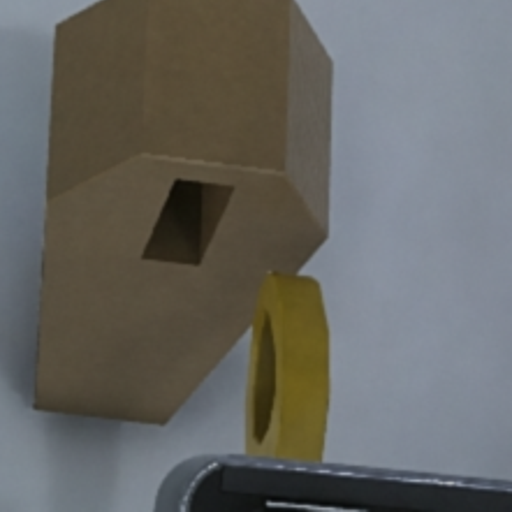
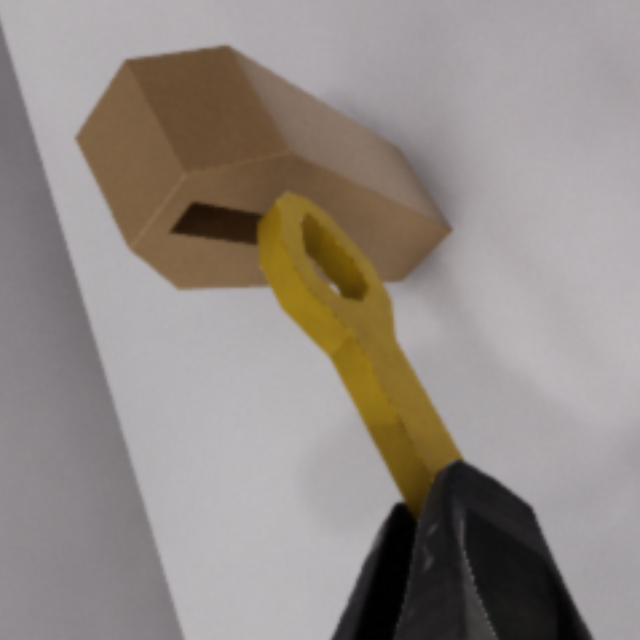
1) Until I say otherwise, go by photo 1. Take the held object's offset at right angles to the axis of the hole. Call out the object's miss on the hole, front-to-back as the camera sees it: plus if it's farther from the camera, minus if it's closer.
+2.0 mm
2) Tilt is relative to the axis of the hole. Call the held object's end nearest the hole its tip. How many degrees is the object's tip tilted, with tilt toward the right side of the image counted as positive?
-2°
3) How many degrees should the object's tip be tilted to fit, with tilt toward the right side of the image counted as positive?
2°
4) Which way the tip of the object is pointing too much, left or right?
It points too much to the left.
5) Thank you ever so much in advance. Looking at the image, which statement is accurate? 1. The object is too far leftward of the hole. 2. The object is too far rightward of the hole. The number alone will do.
2
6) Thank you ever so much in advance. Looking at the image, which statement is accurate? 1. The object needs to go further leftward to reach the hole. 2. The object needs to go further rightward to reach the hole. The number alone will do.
1
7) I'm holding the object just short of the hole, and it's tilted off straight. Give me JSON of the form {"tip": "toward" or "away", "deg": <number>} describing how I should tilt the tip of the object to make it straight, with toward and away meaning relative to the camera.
{"tip": "toward", "deg": 3}
